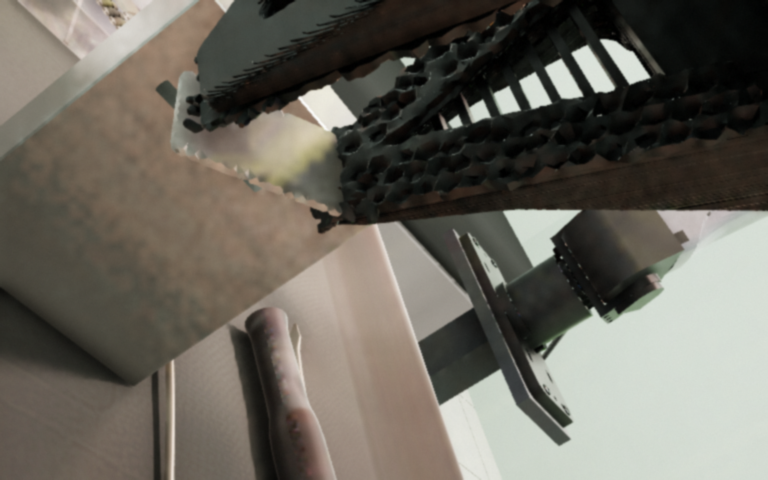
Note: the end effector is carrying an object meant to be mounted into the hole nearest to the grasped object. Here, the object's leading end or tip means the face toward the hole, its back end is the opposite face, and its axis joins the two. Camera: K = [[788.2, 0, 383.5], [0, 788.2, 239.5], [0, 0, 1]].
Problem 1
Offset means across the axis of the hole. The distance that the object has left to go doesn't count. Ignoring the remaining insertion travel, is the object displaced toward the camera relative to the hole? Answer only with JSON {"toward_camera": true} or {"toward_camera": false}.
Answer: {"toward_camera": true}
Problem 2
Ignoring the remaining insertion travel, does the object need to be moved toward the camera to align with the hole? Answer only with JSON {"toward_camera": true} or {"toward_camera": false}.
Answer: {"toward_camera": false}
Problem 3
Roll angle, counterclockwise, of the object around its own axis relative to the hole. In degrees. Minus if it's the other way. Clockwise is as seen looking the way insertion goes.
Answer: +22
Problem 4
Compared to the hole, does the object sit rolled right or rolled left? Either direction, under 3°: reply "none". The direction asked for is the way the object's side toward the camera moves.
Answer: left
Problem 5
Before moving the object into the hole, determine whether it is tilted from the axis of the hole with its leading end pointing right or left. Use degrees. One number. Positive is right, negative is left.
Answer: -2
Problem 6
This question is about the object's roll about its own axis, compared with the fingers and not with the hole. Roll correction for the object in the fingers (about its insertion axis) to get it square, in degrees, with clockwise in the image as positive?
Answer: 25°
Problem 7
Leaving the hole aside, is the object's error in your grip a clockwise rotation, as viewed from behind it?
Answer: No
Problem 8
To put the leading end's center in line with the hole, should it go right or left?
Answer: left
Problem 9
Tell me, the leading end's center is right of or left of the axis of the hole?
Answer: right
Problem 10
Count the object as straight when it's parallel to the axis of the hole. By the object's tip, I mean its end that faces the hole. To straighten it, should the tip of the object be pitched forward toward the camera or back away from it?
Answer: The tip should be pitched back away from the camera.
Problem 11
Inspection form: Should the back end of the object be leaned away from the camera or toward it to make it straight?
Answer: The back end should be leaned 16° toward the camera.
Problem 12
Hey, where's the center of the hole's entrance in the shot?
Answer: (213, 138)
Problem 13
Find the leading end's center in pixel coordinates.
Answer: (263, 104)
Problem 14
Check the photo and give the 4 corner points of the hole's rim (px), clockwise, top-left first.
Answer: (153, 88), (166, 78), (267, 184), (255, 193)
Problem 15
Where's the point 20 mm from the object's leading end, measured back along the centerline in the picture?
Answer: (265, 187)
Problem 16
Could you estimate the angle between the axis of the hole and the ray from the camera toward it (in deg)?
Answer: 25°
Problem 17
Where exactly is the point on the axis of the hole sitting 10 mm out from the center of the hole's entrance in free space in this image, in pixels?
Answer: (210, 159)
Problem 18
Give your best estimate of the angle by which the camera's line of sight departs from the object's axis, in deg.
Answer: 39°
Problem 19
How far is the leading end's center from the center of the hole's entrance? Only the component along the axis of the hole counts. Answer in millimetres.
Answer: 32.1 mm
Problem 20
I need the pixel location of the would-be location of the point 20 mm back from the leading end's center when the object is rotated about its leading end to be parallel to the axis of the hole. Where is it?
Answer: (264, 157)
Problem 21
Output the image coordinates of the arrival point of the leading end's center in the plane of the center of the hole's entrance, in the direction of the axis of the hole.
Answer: (262, 42)
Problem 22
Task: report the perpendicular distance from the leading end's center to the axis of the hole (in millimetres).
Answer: 24.1 mm
